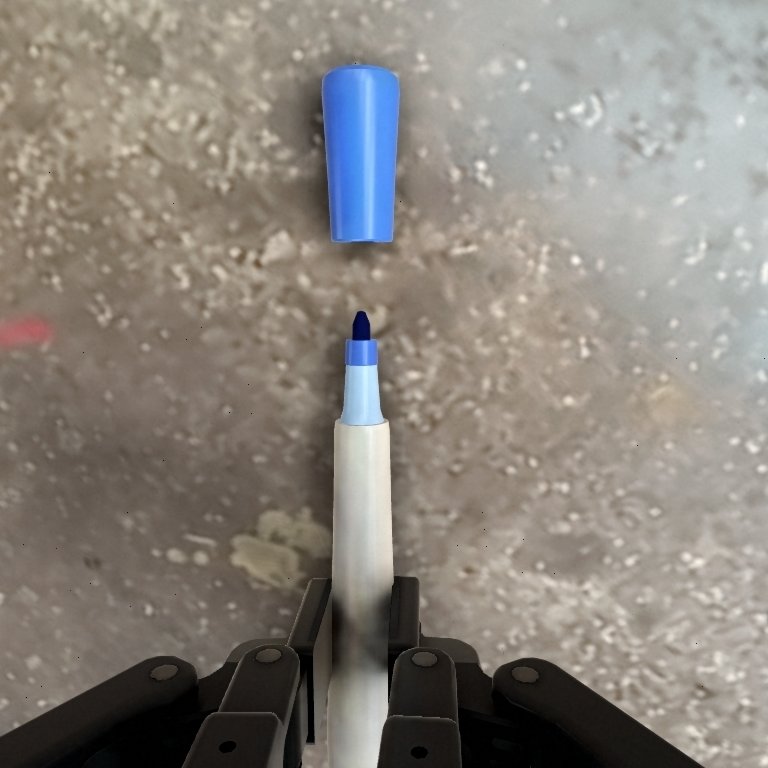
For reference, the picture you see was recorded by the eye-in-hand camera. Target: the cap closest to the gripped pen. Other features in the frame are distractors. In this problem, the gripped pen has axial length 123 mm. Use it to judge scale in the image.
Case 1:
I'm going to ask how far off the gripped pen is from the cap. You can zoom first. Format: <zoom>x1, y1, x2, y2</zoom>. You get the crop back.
<zoom>240, 220, 480, 460</zoom>
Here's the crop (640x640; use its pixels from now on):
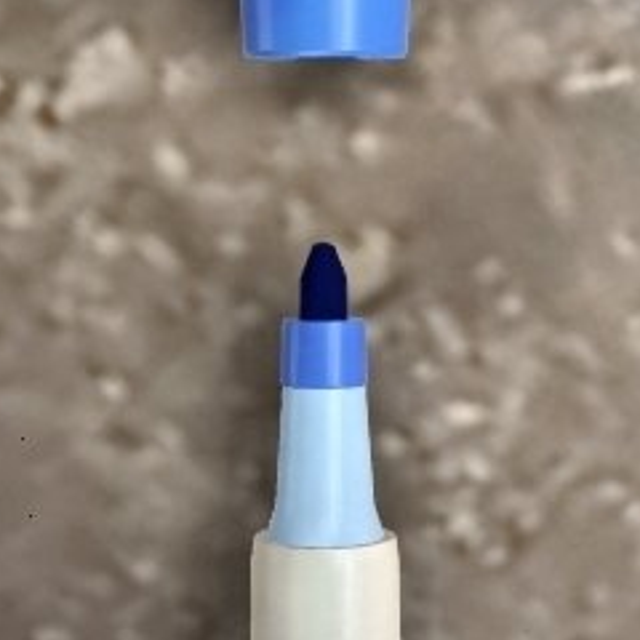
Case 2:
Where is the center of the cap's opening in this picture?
[325, 58]
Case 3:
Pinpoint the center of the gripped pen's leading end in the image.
[323, 241]
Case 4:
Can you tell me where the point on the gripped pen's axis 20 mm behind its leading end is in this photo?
[324, 458]
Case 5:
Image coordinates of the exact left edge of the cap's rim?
[261, 58]
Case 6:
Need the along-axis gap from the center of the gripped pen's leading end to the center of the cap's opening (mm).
16.3
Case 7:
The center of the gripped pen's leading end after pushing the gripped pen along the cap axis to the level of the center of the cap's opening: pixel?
[321, 57]
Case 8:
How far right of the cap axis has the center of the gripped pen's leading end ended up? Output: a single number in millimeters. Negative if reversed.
-0.4
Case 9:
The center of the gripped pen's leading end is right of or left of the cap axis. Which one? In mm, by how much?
0.4 mm left
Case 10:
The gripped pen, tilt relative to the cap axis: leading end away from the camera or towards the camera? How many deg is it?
5.2° away
